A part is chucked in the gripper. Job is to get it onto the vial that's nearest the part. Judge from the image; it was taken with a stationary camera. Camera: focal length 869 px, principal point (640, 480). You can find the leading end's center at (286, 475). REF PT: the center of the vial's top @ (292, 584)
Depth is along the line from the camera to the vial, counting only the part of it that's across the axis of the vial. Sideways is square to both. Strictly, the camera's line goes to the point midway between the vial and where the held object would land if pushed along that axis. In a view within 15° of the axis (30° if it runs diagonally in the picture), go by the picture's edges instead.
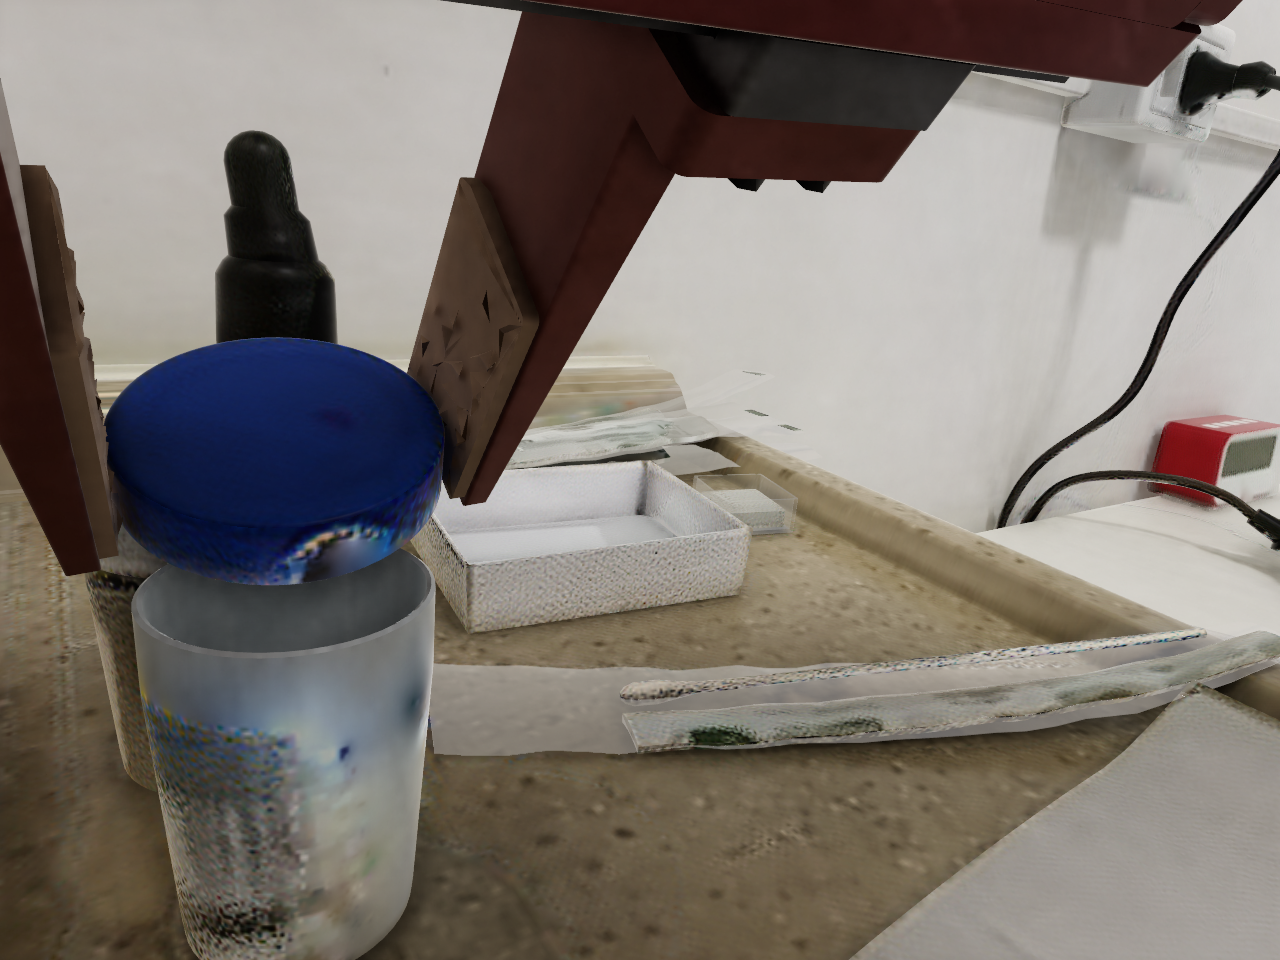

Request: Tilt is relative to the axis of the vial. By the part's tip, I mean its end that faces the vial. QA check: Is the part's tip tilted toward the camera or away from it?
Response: The tip is tilted 22° away from the camera.

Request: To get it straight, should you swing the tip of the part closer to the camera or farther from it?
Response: closer

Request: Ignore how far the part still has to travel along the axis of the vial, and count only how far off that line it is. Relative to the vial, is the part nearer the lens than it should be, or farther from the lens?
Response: Farther

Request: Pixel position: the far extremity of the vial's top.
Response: (290, 531)

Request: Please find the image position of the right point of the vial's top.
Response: (435, 573)

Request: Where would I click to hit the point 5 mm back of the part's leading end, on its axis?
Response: (285, 446)

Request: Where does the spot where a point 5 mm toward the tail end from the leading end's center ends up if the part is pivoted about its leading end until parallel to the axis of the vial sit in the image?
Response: (285, 439)

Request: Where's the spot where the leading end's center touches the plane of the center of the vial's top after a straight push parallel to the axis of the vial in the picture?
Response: (289, 560)
